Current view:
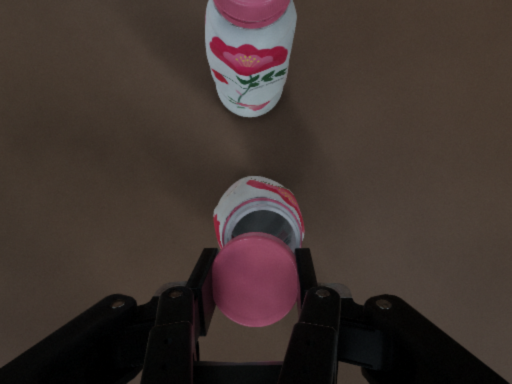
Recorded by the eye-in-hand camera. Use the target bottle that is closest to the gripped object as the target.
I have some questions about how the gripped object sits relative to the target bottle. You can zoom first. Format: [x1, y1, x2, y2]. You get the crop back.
[150, 150, 370, 370]
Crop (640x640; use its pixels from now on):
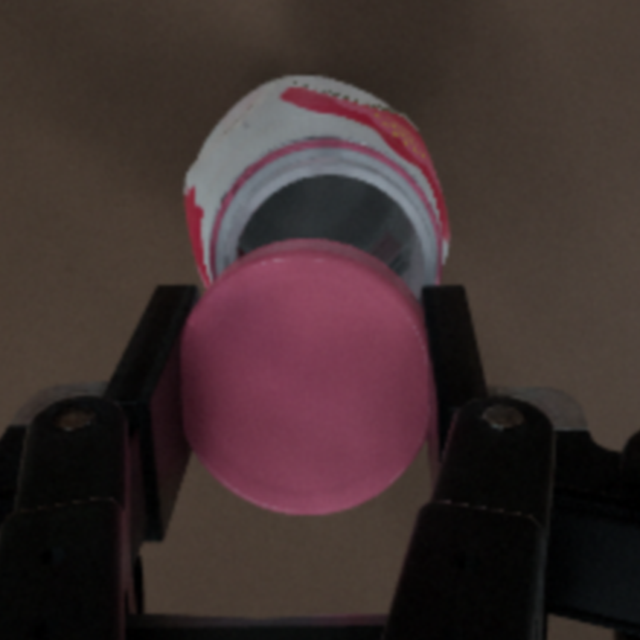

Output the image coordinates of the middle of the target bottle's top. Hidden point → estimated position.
[329, 269]

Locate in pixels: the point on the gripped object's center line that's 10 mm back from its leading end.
[304, 381]

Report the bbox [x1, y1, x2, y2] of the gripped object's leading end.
[184, 238, 435, 490]

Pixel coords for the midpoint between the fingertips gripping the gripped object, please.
[311, 338]

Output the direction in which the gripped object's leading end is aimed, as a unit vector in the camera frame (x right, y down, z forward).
[0.06, -0.01, 1.00]

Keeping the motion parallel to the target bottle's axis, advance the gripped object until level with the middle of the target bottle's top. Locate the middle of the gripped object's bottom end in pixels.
[308, 360]

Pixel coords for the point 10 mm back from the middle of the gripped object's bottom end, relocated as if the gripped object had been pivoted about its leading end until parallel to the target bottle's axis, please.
[310, 383]

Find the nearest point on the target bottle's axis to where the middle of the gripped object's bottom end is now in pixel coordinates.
[330, 272]

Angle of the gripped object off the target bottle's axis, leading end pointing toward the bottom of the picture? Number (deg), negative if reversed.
1

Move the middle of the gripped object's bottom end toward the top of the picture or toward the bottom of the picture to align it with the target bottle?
up
